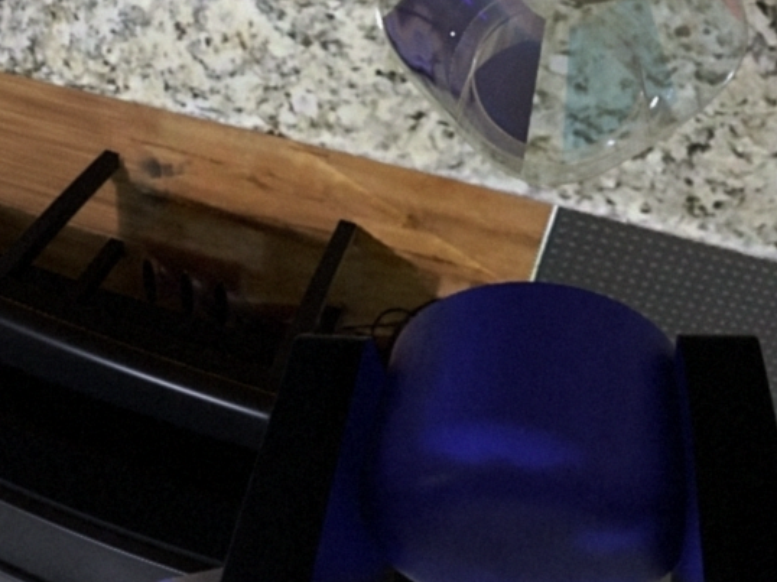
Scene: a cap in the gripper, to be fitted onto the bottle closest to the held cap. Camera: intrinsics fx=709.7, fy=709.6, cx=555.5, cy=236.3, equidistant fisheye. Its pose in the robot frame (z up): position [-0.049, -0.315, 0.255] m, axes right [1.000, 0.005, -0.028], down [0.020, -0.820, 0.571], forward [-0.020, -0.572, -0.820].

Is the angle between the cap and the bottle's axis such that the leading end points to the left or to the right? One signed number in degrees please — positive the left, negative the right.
-2
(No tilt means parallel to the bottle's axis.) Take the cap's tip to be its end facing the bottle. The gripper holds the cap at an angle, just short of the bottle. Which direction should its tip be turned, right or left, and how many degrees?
Left, 2 degrees
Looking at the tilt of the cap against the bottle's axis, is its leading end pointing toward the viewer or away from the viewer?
toward
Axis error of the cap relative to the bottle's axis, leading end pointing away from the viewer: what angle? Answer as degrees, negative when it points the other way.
-2
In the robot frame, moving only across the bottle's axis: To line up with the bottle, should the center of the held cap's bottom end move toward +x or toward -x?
+x
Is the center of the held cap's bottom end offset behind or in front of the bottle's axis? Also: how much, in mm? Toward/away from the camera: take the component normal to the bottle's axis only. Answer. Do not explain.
behind, 14.3 mm
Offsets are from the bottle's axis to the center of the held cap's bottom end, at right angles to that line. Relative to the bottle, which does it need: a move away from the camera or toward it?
toward
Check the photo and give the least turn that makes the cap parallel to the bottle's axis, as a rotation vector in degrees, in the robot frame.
[-2, 2, 0]
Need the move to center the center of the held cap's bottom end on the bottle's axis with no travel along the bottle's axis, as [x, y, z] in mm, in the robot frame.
[0.6, 14.3, 0.0]
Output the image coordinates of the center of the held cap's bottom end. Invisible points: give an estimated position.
(537, 391)
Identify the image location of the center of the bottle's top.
(552, 131)
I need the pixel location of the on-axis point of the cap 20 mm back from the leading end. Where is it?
(519, 562)
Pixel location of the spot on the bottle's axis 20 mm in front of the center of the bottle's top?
(546, 215)
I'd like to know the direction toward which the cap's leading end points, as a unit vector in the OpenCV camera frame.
[0.06, -0.60, 0.80]
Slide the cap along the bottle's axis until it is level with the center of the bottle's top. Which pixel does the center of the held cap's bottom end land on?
(548, 223)
